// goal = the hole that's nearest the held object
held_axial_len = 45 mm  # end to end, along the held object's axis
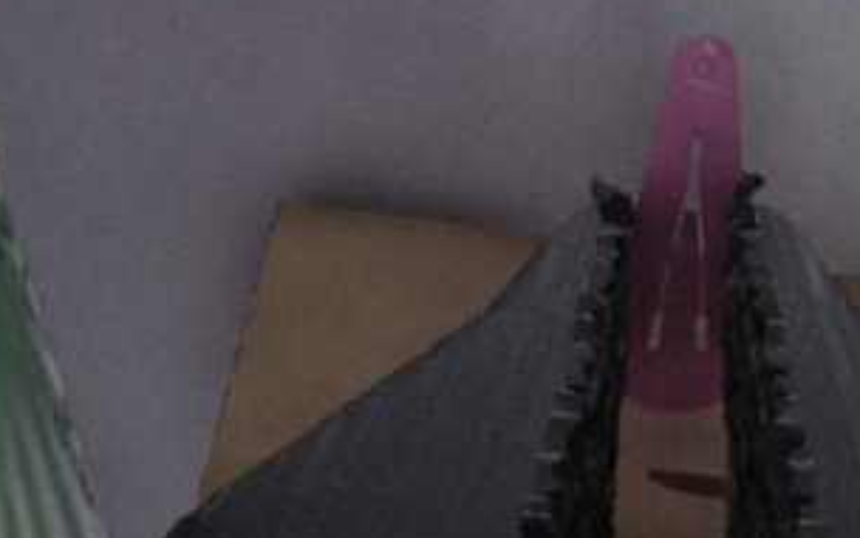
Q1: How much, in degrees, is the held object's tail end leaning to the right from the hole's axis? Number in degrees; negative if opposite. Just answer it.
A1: -4
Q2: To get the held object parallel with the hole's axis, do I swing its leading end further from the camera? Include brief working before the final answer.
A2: If it were straight, the held object would be seen about 53° from end-on
It's seen about 42° from end-on
Its tail end leans 53 - 42 = 11° nearer to the camera, so its leading end points further from the camera
Answer: no
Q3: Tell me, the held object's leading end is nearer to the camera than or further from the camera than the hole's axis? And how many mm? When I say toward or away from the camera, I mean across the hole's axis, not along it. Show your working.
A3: Leading end at x=670, y=411, hole at x=716, y=486
Gap along the axis ≈ 5.9 mm
Pushed straight in, it lands at x=660, y=458
Its miss has a component of 15.1 px further from the camera
Scale that way ≈ 6.43 px/mm
Offset = 15.1 / 6.43 = 2.3 mm
Answer: 2.3 mm further
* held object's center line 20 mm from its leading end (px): x=685, y=265
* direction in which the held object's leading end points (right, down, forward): [-0.09, 0.73, 0.68]
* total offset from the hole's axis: 6.4 mm
